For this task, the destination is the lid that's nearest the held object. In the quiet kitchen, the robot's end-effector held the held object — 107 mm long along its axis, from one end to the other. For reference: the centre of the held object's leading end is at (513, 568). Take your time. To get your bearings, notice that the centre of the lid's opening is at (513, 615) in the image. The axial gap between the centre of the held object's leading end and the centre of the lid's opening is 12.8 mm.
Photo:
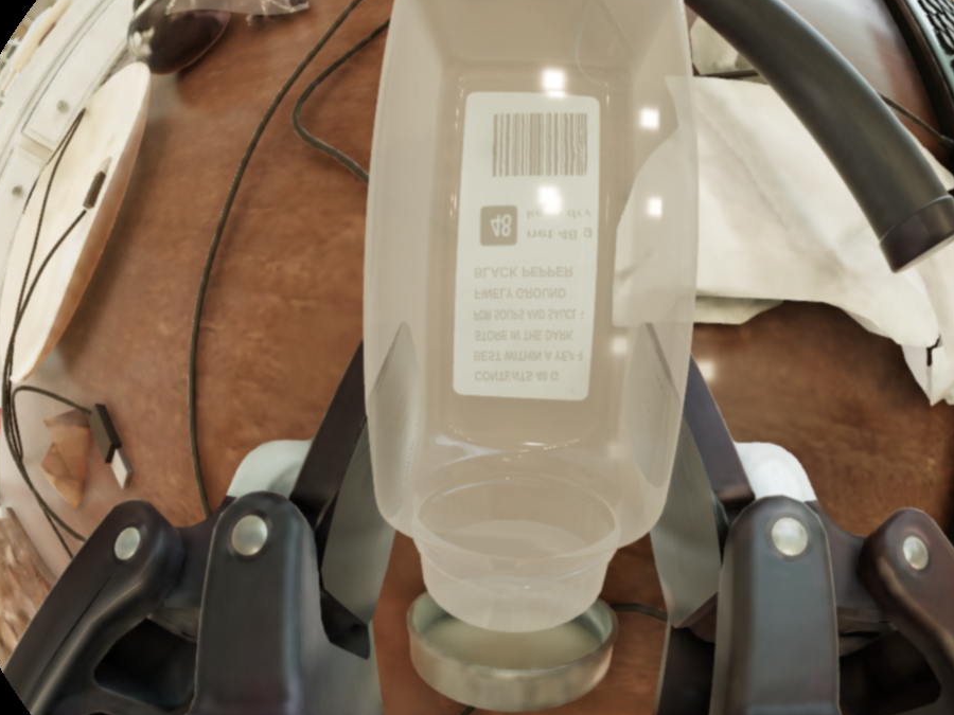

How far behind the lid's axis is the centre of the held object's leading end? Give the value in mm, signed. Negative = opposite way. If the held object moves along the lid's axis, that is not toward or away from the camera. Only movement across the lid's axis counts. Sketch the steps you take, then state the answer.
Leading end at (513, 568), lid at (513, 615)
Gap along the axis ≈ 12.8 mm
Pushed straight in, it lands at (510, 621)
Its miss has a component of 6.5 px toward the viewer
Scale that way ≈ 2.09 px/mm
Offset = 6.5 / 2.09 = 3.1 mm
So: -3.1
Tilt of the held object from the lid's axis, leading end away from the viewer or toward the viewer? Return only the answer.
Away
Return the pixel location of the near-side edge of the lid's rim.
(510, 669)
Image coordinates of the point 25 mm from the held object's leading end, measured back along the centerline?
(520, 457)
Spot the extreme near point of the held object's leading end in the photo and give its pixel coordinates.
(509, 633)
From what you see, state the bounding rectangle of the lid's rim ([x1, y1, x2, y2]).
[413, 579, 611, 667]
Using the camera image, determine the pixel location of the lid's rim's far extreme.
(515, 579)
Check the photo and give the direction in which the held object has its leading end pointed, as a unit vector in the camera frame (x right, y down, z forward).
[-0.04, 0.98, 0.18]
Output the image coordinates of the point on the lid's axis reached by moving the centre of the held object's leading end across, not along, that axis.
(516, 563)
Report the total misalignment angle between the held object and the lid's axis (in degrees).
18
